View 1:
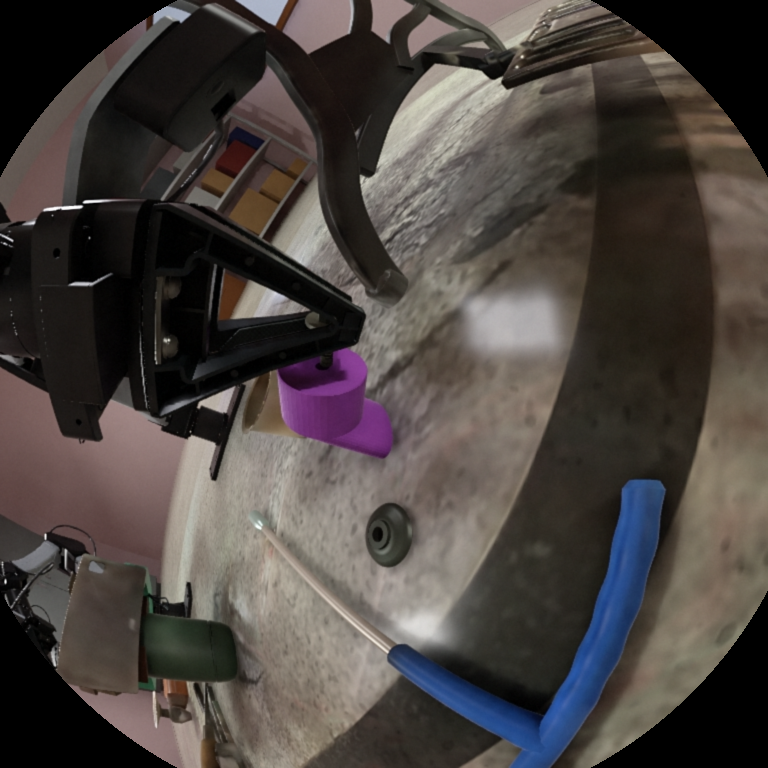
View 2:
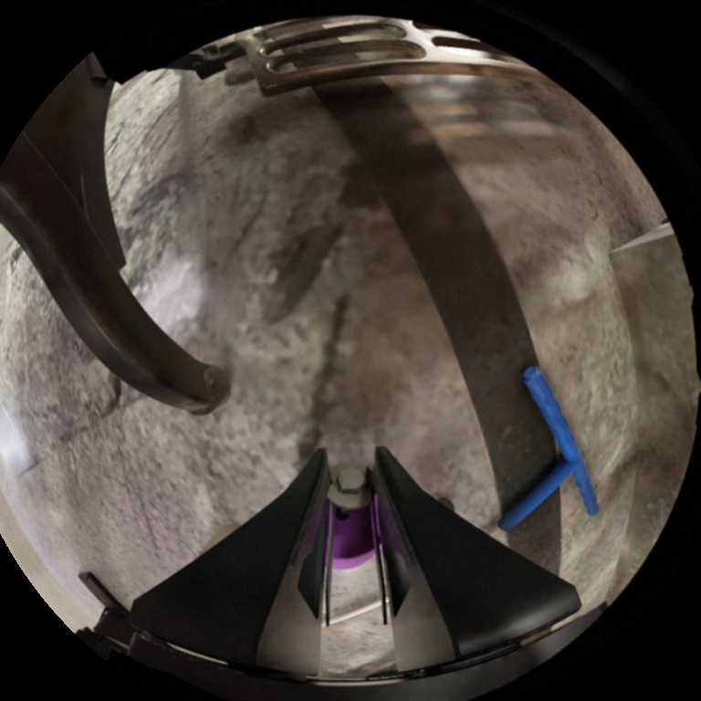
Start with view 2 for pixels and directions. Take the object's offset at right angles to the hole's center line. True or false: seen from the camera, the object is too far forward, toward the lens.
False
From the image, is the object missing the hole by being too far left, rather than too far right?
No
